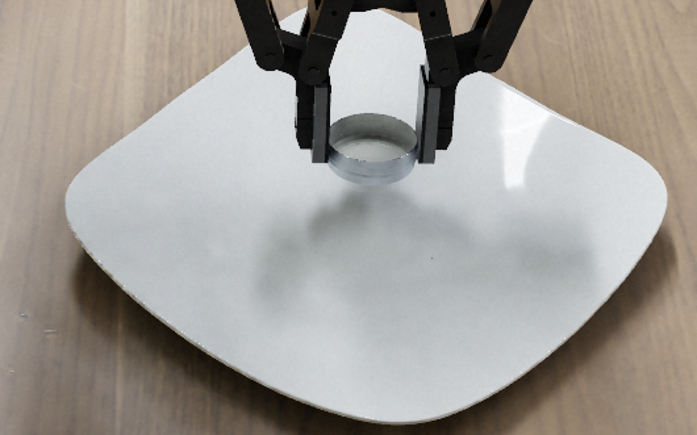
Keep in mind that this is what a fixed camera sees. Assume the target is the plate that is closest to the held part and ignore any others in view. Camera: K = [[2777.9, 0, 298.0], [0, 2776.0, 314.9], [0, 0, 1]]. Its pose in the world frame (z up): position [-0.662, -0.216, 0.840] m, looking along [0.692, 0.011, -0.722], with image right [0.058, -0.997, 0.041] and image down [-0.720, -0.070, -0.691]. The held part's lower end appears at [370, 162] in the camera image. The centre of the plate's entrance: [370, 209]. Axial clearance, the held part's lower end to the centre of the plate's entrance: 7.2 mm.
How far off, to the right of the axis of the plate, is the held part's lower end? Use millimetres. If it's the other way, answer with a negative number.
-1.4

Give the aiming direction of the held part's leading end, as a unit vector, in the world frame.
[-0.17, -0.01, -0.98]

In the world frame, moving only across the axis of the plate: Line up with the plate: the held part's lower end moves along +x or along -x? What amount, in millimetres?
-x, 20.9 mm

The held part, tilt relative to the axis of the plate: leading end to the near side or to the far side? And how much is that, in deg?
Near side, 10°

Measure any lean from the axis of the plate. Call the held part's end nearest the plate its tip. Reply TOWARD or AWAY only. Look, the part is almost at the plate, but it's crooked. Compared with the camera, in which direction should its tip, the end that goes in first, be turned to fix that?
AWAY

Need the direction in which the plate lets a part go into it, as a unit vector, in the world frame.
[0.00, 0.00, -1.00]

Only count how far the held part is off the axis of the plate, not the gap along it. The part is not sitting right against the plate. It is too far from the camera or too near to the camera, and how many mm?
Too far from the camera, by 20.9 mm.

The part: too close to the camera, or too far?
Too far

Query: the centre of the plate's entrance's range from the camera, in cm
117.1 cm

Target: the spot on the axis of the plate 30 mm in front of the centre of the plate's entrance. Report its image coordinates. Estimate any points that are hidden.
[374, 157]

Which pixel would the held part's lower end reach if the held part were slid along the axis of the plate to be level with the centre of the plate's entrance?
[369, 175]

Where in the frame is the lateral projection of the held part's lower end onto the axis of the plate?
[371, 197]

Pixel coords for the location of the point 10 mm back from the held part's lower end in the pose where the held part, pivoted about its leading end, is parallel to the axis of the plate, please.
[372, 145]
